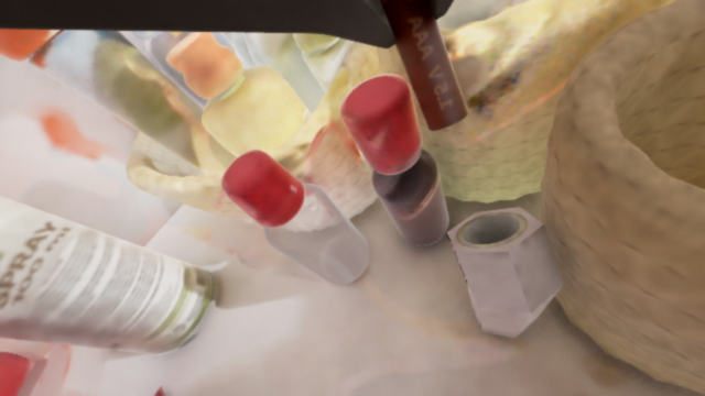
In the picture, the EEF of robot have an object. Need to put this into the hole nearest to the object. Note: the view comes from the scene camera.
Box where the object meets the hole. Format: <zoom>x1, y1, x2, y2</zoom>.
<zoom>270, 0, 640, 370</zoom>
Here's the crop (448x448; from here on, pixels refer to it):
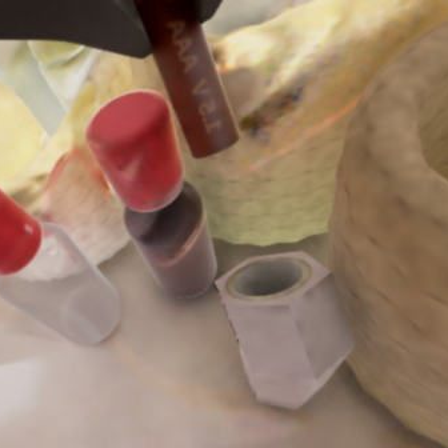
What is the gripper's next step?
Tilt the object's back end 2.4 degrees to the far side, pivoting on its leading end. Shift the object 3.2 mm to the near side. Then push it straight in.
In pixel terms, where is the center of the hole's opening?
(265,277)
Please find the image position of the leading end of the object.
(216,149)
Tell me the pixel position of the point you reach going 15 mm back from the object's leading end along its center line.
(191,80)
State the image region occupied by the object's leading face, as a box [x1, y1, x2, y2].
[193, 138, 241, 160]
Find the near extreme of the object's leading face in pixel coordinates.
(218,153)
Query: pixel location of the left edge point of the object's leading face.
(193,159)
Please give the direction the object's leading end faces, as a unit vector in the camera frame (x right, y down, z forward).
[0.45, 0.85, 0.27]
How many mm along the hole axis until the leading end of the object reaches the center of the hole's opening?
30.9 mm
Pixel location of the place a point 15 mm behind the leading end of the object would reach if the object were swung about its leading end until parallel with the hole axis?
(191,80)
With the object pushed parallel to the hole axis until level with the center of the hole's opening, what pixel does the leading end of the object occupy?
(262,271)
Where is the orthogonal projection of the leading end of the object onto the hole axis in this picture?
(218,150)
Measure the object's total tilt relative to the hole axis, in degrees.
2.4
